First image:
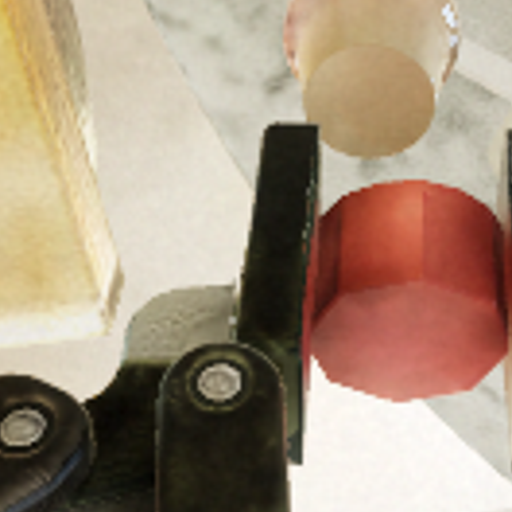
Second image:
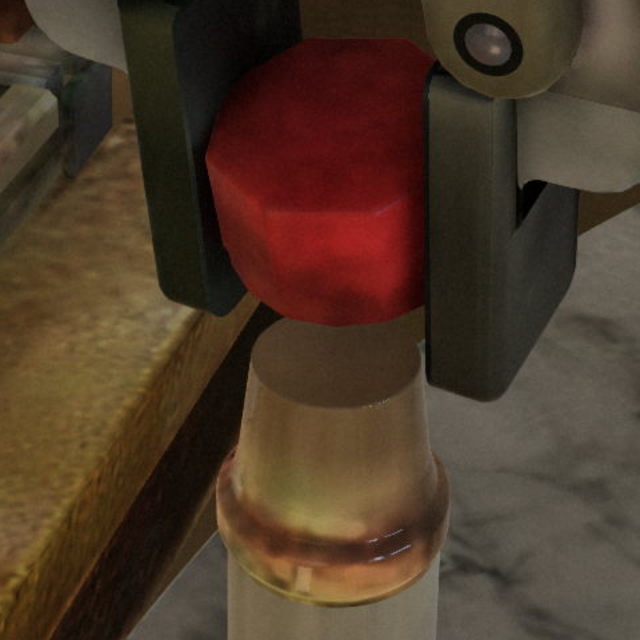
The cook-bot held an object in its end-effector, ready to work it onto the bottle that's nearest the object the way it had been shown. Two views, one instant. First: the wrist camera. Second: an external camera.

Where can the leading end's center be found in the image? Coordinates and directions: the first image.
[408, 246]
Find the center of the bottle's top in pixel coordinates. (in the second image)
[336, 355]
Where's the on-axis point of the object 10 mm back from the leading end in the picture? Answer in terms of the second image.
[344, 155]
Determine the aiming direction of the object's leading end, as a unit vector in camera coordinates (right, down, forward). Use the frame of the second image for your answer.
[0.12, 0.72, 0.68]
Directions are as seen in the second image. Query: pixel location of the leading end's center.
[354, 229]
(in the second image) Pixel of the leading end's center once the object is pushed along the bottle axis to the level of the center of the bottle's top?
[350, 409]
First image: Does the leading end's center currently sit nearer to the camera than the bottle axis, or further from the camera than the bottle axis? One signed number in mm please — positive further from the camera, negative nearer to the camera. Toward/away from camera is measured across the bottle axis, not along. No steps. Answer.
7.6
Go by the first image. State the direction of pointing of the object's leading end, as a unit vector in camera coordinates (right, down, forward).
[0.00, -0.68, 0.73]
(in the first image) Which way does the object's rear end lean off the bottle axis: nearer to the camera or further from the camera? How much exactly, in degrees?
further, 15°
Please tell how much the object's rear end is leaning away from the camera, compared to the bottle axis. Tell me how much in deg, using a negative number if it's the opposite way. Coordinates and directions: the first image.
15
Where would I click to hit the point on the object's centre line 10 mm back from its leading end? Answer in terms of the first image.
[408, 312]
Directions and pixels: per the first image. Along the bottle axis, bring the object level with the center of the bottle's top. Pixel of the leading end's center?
[408, 152]
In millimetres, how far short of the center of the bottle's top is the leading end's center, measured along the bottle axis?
21.9 mm
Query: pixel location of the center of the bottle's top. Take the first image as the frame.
[369, 103]
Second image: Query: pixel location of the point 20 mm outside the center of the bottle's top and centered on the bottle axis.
[338, 195]
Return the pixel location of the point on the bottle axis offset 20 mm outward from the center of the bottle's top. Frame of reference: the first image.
[366, 185]
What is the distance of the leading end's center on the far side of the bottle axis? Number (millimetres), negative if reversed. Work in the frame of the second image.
-9.1
